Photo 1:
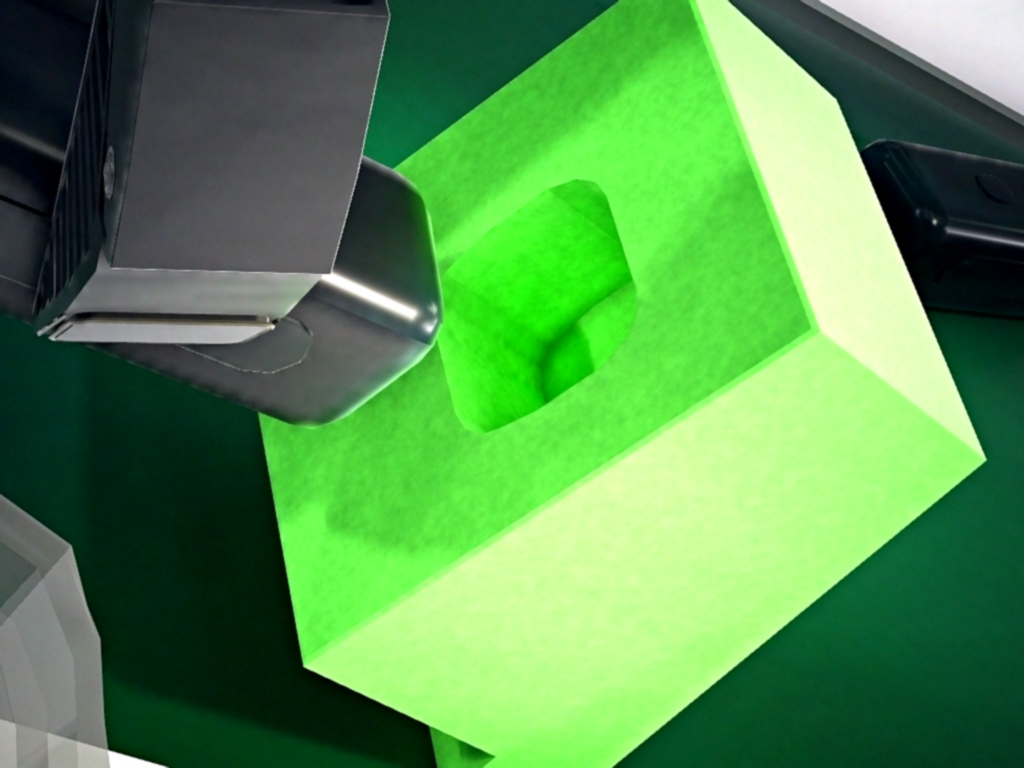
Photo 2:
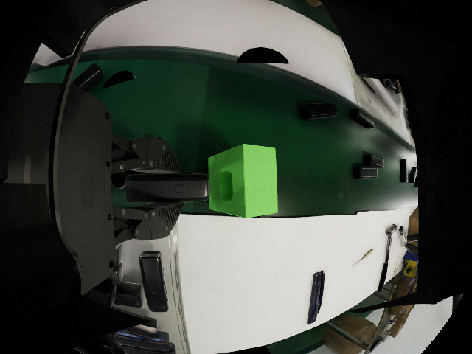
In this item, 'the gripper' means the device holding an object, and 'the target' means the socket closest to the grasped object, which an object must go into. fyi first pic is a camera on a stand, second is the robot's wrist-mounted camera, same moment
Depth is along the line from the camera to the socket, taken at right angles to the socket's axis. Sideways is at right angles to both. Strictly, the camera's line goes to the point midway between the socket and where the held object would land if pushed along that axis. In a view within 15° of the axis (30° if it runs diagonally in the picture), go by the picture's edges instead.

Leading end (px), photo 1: [378, 313]
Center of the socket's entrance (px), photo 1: [530, 304]
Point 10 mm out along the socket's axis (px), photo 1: [487, 275]
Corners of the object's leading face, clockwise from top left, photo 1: [307, 286], [432, 185], [456, 342], [324, 441]
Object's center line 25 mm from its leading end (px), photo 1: [240, 253]
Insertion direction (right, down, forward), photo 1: [0.61, 0.39, 0.68]
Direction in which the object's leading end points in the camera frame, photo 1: [0.72, 0.31, 0.62]
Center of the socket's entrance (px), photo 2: [225, 185]
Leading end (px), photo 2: [207, 186]
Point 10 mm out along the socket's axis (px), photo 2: [217, 186]
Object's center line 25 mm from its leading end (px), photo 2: [187, 187]
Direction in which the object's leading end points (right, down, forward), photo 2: [0.92, -0.01, 0.39]
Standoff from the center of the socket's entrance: 16.7 mm
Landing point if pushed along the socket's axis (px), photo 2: [219, 186]
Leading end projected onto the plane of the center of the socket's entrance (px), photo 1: [452, 360]
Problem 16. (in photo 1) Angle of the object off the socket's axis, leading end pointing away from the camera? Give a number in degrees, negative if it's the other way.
-4.2
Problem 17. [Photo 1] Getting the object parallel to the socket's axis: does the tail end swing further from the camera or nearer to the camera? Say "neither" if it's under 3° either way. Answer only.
Nearer
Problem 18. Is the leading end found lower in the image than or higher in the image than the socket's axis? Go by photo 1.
Lower
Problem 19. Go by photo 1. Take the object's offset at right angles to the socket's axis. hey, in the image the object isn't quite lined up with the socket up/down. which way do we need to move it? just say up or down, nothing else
up
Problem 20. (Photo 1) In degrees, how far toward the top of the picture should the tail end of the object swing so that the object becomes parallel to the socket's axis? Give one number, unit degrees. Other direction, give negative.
7.6
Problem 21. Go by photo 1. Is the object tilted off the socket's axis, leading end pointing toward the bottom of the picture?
No
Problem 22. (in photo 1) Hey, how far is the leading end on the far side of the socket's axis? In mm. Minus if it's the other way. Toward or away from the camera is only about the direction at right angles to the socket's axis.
7.7
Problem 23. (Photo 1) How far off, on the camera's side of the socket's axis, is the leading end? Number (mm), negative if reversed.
-7.7
